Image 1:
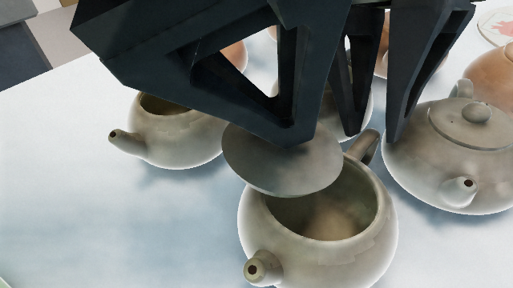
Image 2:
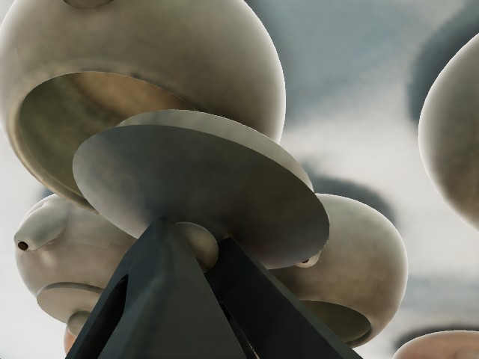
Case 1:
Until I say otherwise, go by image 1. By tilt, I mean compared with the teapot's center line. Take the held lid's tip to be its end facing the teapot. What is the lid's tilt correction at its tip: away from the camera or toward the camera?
The tip needs 2.6° away from the camera.
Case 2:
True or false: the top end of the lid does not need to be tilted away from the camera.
True
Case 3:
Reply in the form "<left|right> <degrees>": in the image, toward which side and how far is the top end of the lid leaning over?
right 9.5
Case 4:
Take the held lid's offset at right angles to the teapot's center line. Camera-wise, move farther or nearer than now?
Nearer
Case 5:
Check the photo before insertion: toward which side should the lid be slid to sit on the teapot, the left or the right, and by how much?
The right, 20.0 mm
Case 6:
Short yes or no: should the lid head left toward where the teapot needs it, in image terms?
No
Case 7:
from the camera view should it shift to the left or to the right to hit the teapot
to the right
